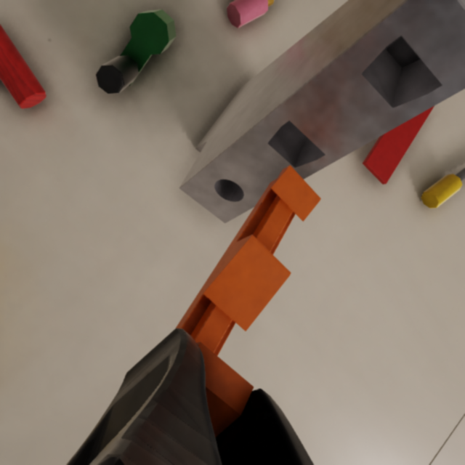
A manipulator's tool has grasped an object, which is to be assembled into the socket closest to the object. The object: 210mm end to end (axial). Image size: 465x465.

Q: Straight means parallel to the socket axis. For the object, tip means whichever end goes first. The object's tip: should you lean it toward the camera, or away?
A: toward
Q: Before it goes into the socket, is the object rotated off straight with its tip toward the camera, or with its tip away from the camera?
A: It's rotated with its tip away from the camera.
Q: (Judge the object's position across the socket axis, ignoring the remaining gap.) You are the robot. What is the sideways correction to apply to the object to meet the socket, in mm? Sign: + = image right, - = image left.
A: -6 mm
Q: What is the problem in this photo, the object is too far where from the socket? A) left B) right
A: B
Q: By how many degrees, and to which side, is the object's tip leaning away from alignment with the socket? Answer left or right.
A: 7 degrees, right
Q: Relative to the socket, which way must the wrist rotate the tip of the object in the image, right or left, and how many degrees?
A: Left, 7 degrees
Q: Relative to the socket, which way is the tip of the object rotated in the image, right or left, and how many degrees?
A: Right, 7 degrees
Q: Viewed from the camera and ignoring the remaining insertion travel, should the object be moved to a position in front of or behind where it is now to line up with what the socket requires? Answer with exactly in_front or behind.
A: in_front
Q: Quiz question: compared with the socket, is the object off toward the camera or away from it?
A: Away from it
